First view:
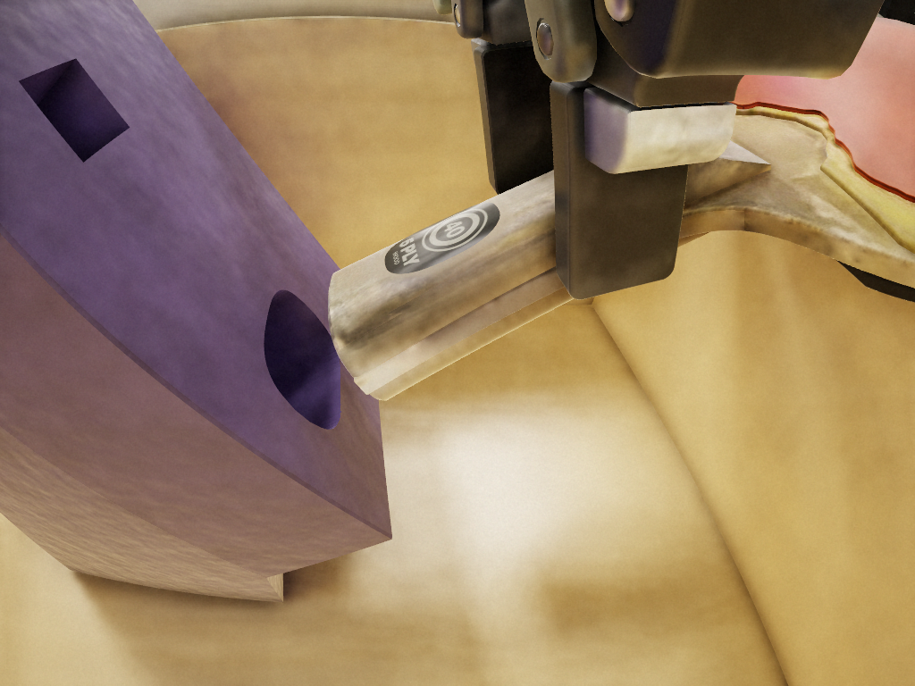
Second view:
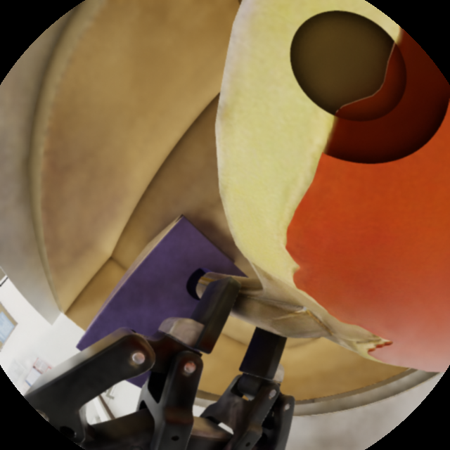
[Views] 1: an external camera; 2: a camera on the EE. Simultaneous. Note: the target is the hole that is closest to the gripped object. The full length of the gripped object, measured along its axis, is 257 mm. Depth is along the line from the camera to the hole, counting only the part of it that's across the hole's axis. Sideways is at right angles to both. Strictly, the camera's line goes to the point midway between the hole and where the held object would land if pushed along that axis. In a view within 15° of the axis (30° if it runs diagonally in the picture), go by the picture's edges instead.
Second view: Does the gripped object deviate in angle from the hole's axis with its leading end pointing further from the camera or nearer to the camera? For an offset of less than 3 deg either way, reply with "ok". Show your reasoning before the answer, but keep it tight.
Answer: If it were straight, the gripped object would be seen about 26° from end-on
It's seen about 26° from end-on
Its back end leans 26 - 26 = 0°
So: ok

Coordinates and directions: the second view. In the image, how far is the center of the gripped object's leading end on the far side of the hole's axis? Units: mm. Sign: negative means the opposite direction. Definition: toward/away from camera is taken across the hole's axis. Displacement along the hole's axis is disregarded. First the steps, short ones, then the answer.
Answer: The second view: leading end at x=214, y=291, hole at x=206, y=287
The first view: leading end at x=353, y=336, hole at x=306, y=356
Let g be the gap along the axis, d the offset away from the second view's camera, and s the offset downward in the second view
s ≈ -0.1 mm
In the second view it looks 7.0 mm out along the axis: 0.39 g + 0.92 d = 7.0
In the first view it looks 11.8 mm out along the axis: 0.89 g - 0.3 d - 0.35 s = 11.8
Solving: g = 13.8 mm, d = 1.8 mm
So: 1.8

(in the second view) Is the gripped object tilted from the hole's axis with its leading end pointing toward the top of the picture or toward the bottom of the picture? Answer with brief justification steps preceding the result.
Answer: Leading end at x=214, y=291
50 mm back along its center line: x=249, y=302
If it were straight, that would be at x=248, y=304
The difference has a component of 2.5 px toward the top of the picture
At about 1.67 px/mm, that's 2.5 / 1.67 = 1.5 mm
Its back end leans asin(1.5 / 50) = 2° that way, so its leading end points toward the bottom of the picture
So: Down
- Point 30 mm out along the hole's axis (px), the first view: x=412, y=298
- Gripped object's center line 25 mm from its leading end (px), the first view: x=450, y=288
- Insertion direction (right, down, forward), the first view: [-0.88, 0.44, 0.18]
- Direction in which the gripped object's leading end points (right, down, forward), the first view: [-0.89, 0.42, 0.16]
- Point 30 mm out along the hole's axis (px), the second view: x=221, y=293
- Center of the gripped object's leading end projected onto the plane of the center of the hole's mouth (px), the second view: x=208, y=288
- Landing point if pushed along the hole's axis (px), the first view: x=307, y=362
